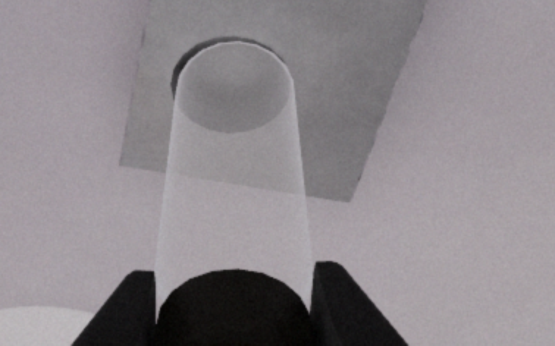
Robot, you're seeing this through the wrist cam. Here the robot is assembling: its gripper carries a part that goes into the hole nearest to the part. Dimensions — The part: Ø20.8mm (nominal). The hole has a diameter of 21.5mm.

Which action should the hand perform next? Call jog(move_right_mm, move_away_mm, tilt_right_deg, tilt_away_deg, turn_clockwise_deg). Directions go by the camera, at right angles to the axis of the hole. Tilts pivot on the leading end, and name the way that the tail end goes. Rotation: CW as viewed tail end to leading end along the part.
jog(-0.8, 0.7, 0, 6, 0)
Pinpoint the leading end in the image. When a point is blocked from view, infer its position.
(235, 89)
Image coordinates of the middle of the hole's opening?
(231, 86)
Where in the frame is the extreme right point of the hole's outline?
(291, 87)
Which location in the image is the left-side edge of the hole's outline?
(170, 85)
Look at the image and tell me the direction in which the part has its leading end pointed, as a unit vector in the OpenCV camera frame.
[-0.01, -0.48, 0.88]
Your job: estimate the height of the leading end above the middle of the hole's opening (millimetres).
1.9 mm
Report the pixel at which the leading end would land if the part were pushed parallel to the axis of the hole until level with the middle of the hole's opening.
(235, 83)
